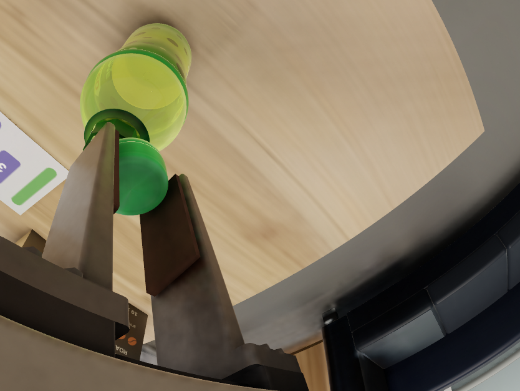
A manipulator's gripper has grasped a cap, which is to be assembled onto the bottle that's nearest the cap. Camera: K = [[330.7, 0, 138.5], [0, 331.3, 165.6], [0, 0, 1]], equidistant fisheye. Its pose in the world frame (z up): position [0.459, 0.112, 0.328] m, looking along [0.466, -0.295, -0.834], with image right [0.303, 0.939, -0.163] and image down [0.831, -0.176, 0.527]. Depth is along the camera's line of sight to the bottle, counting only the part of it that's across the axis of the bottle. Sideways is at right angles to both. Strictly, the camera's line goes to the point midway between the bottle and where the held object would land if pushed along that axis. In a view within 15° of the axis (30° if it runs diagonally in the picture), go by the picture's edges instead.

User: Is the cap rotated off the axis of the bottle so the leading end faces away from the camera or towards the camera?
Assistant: Away
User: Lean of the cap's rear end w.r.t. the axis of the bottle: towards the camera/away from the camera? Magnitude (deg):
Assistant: Towards, 5°
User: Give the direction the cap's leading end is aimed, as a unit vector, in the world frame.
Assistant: [-0.06, -0.22, -0.97]
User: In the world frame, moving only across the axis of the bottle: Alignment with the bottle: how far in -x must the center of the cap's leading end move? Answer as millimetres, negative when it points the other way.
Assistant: 5
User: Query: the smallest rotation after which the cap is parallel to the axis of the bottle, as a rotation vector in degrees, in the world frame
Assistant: [13, -4, 0]
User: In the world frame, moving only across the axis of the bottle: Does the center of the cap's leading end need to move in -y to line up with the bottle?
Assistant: Yes
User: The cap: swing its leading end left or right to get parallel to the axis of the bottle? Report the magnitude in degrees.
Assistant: Right, 12°
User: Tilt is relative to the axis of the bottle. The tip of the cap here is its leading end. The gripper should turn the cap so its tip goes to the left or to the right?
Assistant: So the tip goes to the right.
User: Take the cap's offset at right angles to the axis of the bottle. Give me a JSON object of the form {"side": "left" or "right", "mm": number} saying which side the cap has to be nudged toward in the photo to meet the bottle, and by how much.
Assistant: {"side": "left", "mm": 11}
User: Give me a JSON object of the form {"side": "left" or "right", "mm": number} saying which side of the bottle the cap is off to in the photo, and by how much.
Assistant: {"side": "right", "mm": 11}
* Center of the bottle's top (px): (109, 154)
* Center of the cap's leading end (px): (130, 167)
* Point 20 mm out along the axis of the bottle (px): (97, 179)
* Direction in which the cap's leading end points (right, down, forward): [-0.06, -0.53, 0.85]
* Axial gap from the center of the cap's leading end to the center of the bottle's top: 6 mm
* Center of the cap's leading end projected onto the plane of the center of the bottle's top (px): (132, 160)
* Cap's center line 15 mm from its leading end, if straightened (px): (122, 188)
